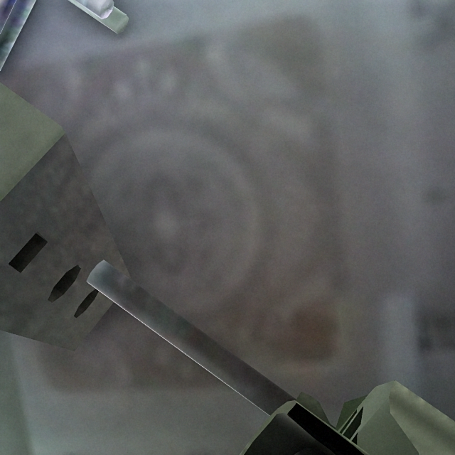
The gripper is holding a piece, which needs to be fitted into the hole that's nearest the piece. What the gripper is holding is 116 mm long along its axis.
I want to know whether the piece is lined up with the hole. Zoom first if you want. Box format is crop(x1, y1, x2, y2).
crop(0, 170, 260, 430)
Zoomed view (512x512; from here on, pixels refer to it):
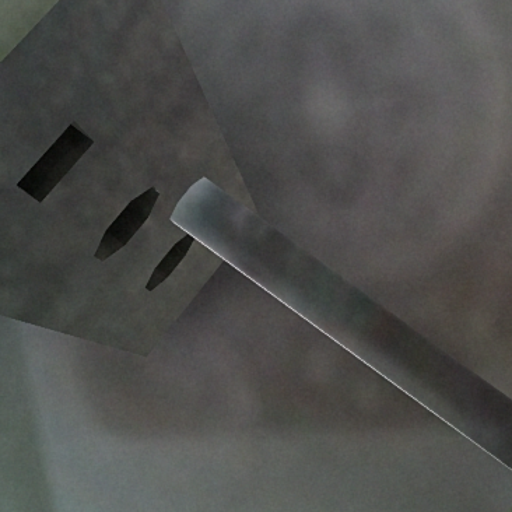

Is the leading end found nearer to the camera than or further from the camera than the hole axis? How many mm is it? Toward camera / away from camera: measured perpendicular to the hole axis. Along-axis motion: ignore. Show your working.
Leading end at (188,199), hole at (127,223)
Gap along the axis ≈ 3.6 mm
Pushed straight in, it lands at (155,174)
Its miss has a component of 10.1 px nearer to the camera
Scale that way ≈ 3.3 px/mm
Offset = 10.1 / 3.3 = 3.1 mm
So: 3.1 mm nearer

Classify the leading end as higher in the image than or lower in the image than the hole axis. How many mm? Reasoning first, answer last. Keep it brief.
Leading end at (188,199), hole at (127,223)
Gap along the axis ≈ 3.6 mm
Pushed straight in, it lands at (155,174)
Its miss has a component of 56.0 px toward the top of the picture
Scale that way ≈ 12.01 px/mm
Offset = 56.0 / 12.01 = 4.7 mm
So: 4.7 mm higher

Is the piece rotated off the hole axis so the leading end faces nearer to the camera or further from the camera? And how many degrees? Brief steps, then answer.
If it were straight, the piece would be seen about 76° from end-on
It's seen about 76° from end-on
Its back end leans 76 - 76 = 0°
So: 0 degrees

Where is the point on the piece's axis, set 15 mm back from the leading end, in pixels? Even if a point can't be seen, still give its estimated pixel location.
(331,303)

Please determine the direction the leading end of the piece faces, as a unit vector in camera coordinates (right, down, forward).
[-0.82, -0.57, 0.10]

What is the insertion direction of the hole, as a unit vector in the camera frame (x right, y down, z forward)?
[-0.81, -0.58, 0.10]
